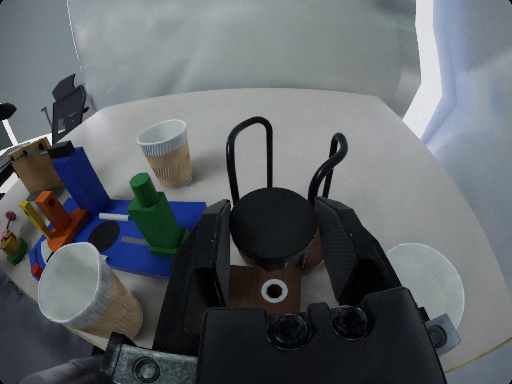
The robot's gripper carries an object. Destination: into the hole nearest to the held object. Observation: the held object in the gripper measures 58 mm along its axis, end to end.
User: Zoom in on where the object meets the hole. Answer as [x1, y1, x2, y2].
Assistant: [200, 220, 300, 320]
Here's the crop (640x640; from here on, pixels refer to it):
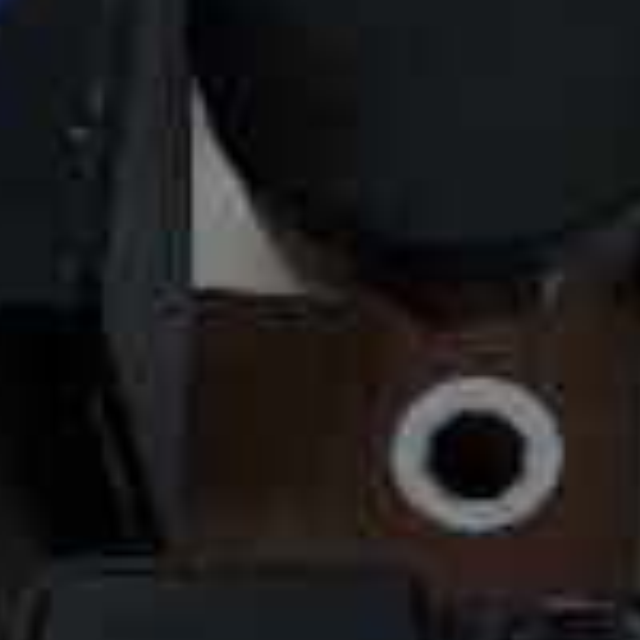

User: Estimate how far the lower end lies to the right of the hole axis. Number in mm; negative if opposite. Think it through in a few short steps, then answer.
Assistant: Lower end at (458, 317), hole at (477, 452)
Gap along the axis ≈ 27.3 mm
Pushed straight in, it lands at (458, 419)
Its miss has a component of 19.8 px left
Scale that way ≈ 8.37 px/mm
Offset = 19.8 / 8.37 = 2.4 mm
Answer: -2.4

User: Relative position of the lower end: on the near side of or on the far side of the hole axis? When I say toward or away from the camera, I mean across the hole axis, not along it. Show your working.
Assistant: Lower end at (458, 317), hole at (477, 452)
Gap along the axis ≈ 27.3 mm
Pushed straight in, it lands at (458, 419)
Its miss has a component of 32.5 px to the far side
Scale that way ≈ 7.48 px/mm
Offset = 32.5 / 7.48 = 4.3 mm
Answer: Far side

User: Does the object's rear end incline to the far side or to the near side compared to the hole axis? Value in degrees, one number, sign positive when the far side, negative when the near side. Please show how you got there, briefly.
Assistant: If it were straight, the object would be seen about 28° from end-on
It's seen about 23° from end-on
Its rear end leans 28 - 23 = 5° to the near side, so its lower end points to the far side
Answer: -5

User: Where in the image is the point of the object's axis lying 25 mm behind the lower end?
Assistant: (461, 208)

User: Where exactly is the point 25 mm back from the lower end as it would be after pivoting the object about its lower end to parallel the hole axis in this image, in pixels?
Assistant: (457, 189)

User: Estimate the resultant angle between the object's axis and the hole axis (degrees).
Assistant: 5
